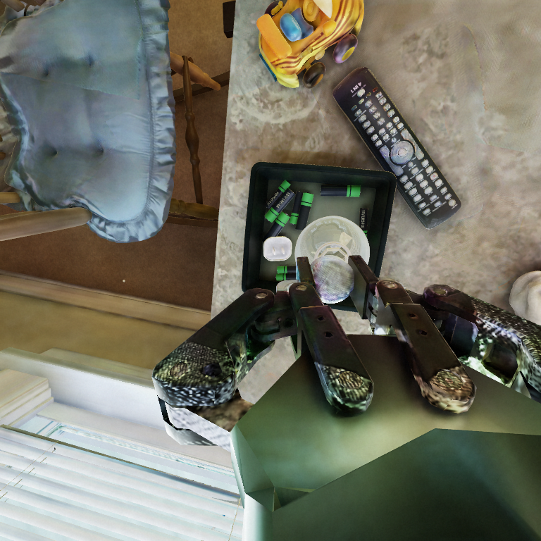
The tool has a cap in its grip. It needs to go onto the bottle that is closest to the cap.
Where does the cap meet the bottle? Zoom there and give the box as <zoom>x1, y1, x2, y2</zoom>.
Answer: <zoom>290, 220, 390, 320</zoom>
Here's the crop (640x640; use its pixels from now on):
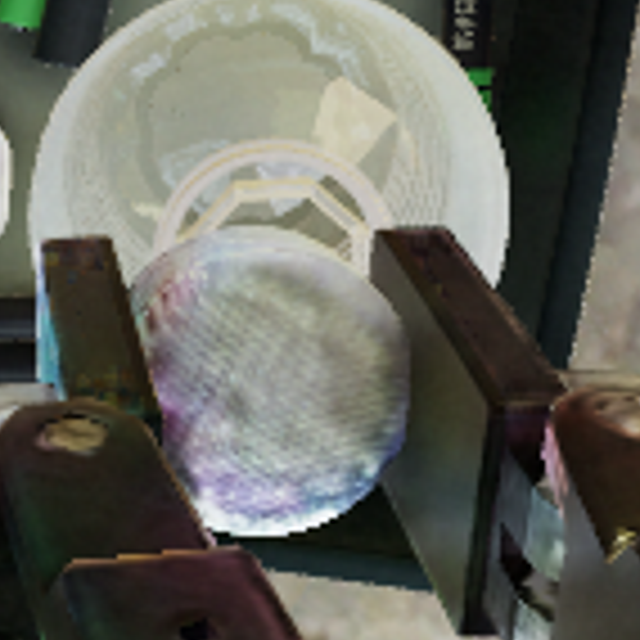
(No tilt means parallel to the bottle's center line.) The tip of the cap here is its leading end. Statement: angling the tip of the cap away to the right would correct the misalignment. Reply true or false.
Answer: true
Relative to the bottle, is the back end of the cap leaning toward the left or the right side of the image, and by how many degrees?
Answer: Toward the right side, 10 degrees
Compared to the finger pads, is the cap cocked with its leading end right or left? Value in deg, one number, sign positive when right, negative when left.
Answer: 0
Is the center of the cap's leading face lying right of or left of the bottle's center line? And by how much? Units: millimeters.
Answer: 4.2 mm left
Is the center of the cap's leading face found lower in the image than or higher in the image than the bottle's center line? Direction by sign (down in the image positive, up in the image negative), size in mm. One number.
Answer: 3.0
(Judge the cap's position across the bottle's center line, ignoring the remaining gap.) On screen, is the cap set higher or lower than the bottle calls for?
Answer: lower
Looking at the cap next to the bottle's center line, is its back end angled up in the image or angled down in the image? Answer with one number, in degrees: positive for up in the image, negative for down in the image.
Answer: -2
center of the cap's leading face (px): (243, 367)
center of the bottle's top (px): (277, 277)
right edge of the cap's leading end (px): (389, 367)
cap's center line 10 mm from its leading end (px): (265, 395)
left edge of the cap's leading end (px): (98, 367)
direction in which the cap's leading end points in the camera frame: [0.02, -0.22, 0.97]
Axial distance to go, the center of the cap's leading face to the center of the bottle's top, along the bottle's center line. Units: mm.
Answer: Hard to tell from nearly end-on: about 27 to 48 mm. A look from the side would help.
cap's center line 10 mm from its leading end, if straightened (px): (246, 392)
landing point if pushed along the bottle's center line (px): (237, 303)
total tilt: 10°
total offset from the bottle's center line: 5.2 mm
